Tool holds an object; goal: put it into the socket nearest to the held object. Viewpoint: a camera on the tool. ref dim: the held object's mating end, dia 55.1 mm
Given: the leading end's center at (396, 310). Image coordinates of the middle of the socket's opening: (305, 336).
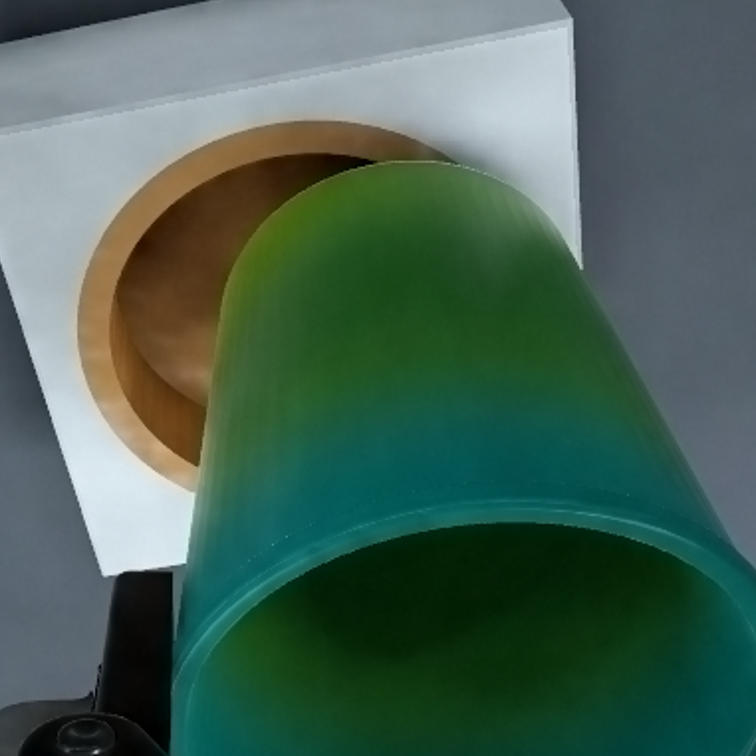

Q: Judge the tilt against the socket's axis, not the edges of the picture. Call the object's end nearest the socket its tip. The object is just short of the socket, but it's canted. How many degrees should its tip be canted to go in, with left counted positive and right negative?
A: +2°
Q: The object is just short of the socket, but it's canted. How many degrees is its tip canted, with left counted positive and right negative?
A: -2°
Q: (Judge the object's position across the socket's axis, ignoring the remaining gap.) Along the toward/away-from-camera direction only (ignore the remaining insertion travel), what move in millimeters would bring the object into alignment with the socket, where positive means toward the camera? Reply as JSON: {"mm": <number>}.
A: {"mm": -3.1}
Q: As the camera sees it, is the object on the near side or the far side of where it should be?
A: the near side
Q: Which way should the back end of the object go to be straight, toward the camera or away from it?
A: Toward the camera, by 5°.
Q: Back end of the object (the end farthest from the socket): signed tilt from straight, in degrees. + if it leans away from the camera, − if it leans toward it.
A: 5°
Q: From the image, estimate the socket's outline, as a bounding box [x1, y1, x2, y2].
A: [109, 154, 502, 490]
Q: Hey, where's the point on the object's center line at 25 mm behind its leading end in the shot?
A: (416, 418)
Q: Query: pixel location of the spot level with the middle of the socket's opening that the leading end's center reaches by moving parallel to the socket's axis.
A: (394, 301)
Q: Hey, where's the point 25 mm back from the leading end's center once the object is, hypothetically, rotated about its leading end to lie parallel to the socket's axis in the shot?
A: (419, 406)
